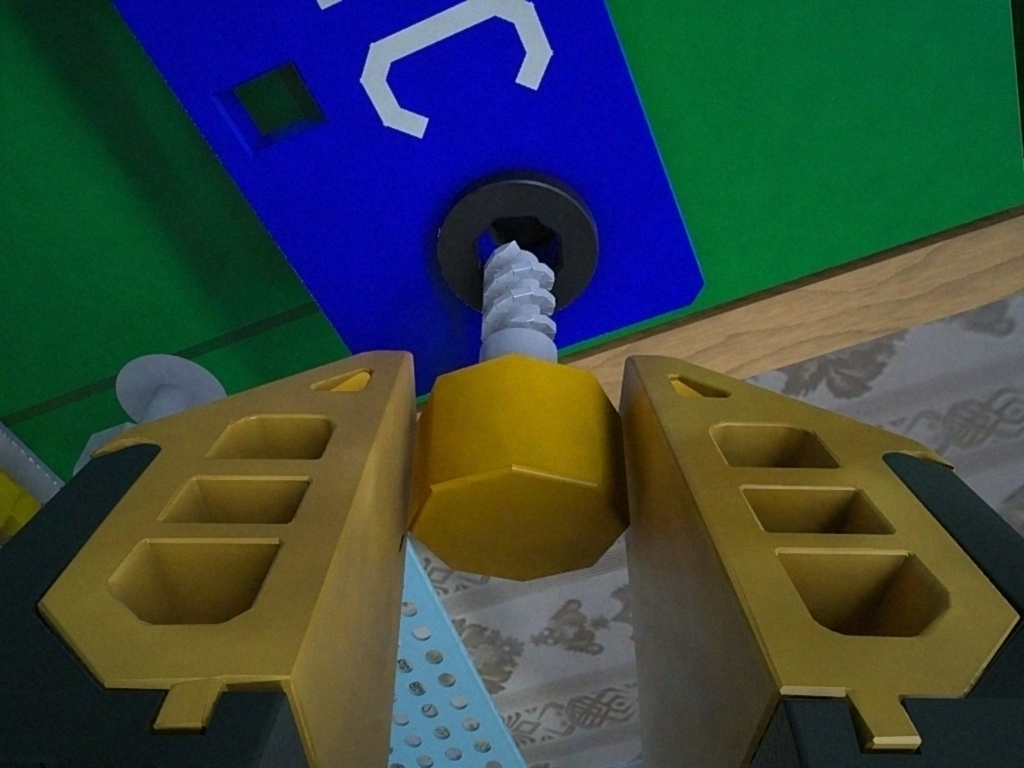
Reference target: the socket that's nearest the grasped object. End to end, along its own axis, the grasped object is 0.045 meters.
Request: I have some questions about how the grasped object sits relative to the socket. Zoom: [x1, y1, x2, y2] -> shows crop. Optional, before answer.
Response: [320, 150, 680, 510]
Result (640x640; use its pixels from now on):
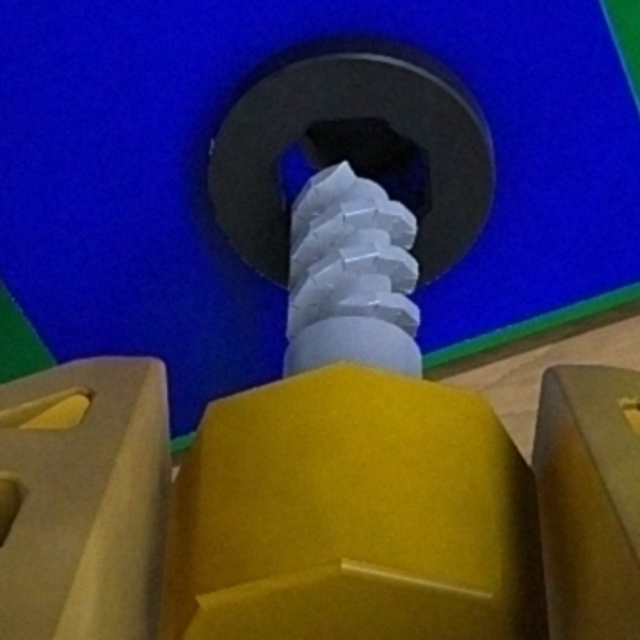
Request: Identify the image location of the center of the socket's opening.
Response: [352, 186]
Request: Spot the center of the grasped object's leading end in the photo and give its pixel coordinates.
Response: [352, 202]
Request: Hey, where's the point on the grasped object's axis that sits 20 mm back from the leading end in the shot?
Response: [352, 387]
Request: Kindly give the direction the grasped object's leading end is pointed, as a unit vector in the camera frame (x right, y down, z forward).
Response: [0.01, -0.77, 0.63]
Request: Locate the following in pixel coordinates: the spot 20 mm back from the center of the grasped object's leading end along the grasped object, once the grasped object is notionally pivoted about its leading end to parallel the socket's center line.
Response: [351, 346]
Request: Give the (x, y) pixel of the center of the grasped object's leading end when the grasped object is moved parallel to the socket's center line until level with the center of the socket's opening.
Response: [353, 189]
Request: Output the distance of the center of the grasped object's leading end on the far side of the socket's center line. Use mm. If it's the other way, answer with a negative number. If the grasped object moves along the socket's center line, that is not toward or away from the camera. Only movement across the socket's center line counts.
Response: 0
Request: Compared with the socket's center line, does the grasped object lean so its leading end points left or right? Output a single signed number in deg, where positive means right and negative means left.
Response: 0
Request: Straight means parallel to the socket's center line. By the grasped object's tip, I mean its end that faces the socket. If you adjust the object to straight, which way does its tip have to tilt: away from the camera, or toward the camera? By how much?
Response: Away from the camera, 12 degrees
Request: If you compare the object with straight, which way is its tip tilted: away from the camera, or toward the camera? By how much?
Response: Toward the camera, 12 degrees
